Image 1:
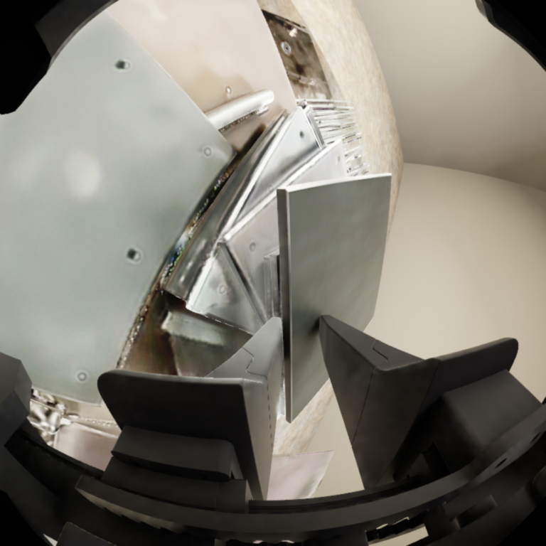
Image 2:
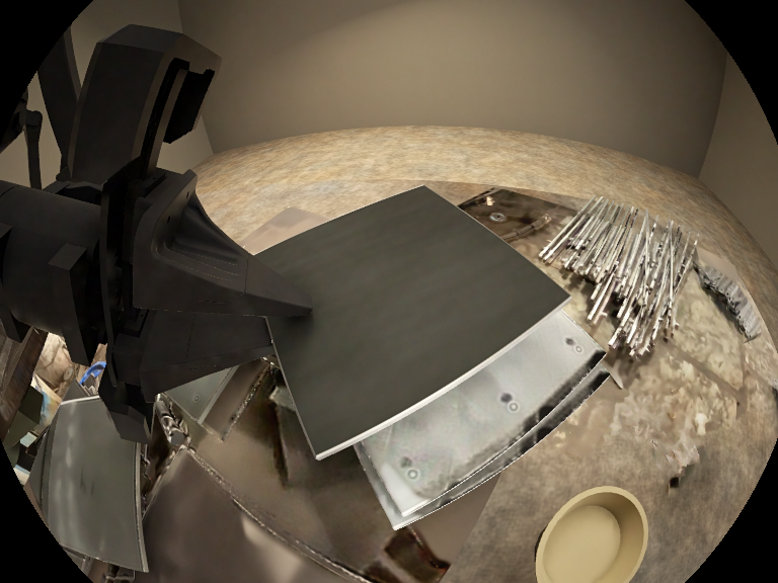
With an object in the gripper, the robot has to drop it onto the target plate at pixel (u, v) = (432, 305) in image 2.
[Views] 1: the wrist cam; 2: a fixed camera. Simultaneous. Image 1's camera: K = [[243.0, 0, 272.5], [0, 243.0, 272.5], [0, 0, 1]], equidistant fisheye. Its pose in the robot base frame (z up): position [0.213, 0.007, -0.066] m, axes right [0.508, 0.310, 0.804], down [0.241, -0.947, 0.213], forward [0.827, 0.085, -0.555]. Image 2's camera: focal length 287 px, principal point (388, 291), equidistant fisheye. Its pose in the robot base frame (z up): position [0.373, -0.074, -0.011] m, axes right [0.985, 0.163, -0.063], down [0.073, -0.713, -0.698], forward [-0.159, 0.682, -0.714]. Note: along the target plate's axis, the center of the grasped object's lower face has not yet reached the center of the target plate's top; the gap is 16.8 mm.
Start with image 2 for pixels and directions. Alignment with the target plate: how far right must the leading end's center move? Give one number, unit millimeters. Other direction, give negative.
21.2

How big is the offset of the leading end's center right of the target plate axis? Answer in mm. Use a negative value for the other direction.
-21.2

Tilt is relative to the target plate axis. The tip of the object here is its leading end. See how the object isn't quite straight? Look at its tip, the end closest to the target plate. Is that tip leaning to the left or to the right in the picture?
Right

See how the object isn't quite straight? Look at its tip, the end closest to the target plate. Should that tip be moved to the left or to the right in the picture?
Left

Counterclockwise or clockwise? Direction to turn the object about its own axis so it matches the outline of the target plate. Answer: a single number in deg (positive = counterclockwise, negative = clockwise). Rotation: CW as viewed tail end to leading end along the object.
0

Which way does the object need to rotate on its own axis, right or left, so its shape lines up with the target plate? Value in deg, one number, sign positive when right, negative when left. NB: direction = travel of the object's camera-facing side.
0

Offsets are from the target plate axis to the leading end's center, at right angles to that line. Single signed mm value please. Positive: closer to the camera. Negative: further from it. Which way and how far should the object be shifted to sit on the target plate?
3.9

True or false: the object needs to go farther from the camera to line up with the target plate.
False

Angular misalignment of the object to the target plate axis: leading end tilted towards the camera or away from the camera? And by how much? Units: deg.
away, 3 deg

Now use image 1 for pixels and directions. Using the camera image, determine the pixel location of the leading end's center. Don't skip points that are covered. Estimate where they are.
(348, 285)

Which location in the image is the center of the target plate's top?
(332, 288)

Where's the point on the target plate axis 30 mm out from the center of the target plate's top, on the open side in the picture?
(373, 299)

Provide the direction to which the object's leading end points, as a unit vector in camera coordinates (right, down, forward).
[-0.76, -0.26, 0.59]

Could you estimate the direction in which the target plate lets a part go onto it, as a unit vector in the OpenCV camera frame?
[-0.80, -0.21, 0.56]

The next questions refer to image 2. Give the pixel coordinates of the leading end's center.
(389, 277)

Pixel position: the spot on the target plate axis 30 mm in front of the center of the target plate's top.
(435, 260)

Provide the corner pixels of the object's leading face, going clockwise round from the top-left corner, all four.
(252, 260), (424, 189), (570, 302), (318, 461)

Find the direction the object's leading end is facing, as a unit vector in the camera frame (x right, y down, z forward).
[0.11, 0.66, 0.74]

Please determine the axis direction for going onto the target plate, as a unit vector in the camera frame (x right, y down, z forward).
[0.06, 0.70, 0.71]

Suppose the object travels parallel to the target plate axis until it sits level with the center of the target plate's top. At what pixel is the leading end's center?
(391, 300)

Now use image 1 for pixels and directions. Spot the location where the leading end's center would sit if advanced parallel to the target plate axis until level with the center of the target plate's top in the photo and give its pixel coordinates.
(323, 279)

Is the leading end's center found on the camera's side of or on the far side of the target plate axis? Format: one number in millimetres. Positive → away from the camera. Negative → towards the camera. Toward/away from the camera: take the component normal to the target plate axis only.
-21.2
